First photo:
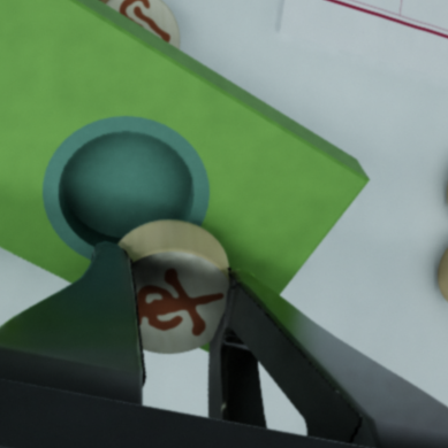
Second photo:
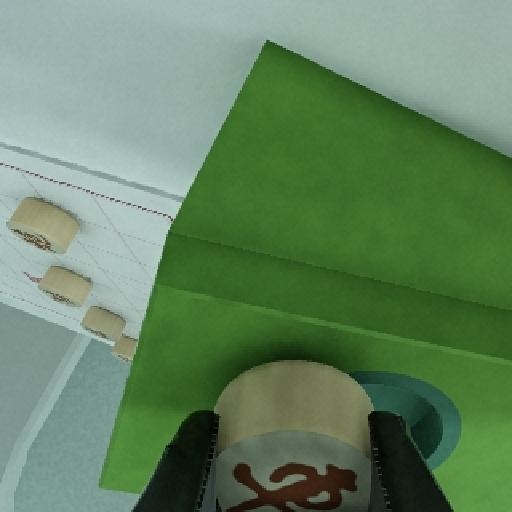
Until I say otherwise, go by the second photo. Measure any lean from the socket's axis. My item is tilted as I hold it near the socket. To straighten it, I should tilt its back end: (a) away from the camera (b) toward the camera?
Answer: a
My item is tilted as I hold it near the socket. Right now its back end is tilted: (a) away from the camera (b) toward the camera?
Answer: b
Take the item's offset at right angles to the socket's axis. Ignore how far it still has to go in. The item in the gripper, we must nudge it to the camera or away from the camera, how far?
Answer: Away from the camera, 13.0 mm.
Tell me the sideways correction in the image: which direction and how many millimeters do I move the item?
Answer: Right, 10.9 mm
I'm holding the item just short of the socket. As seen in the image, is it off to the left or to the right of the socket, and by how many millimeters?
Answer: To the left, 10.9 mm
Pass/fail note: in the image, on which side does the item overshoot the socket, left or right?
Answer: Left
